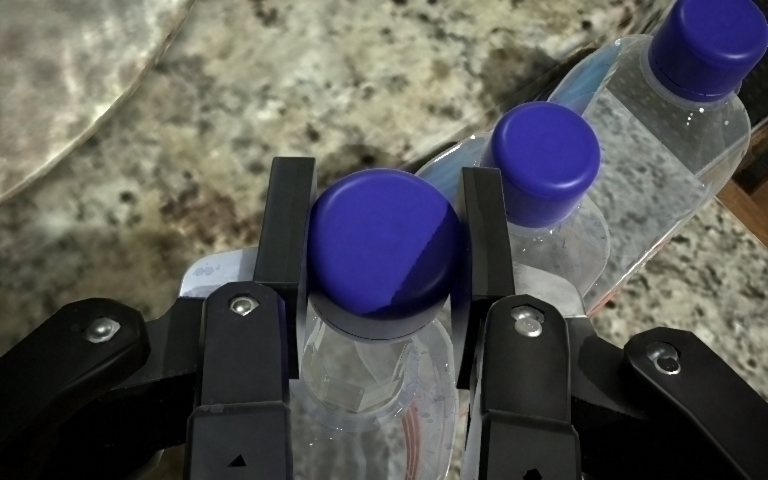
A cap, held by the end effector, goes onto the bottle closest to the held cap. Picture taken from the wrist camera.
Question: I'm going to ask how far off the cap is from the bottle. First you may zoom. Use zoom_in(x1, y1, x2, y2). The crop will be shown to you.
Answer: zoom_in(200, 150, 490, 440)
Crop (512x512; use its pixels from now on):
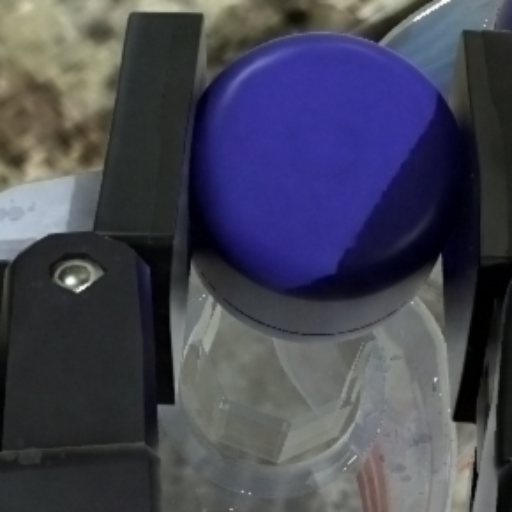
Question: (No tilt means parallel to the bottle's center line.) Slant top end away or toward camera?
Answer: away
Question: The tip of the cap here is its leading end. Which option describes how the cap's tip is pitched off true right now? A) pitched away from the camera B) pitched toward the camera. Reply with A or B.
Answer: A
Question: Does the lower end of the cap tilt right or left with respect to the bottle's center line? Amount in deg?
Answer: Right, 1.2°
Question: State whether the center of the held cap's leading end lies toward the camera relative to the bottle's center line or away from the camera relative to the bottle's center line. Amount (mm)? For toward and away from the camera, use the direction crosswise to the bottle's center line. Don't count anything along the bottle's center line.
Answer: Away, 6 mm
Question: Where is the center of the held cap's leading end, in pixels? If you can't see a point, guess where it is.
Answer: [312, 218]
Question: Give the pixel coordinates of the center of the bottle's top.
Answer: [283, 340]
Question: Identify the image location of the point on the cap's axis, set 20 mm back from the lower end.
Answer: [326, 152]
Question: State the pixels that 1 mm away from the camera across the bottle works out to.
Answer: 7.5
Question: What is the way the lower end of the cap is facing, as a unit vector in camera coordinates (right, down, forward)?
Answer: [-0.08, 0.37, 0.93]
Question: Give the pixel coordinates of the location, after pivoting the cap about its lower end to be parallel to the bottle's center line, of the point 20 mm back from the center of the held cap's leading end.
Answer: [333, 143]
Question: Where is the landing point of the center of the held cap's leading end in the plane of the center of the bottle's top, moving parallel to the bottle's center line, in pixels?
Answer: [289, 299]
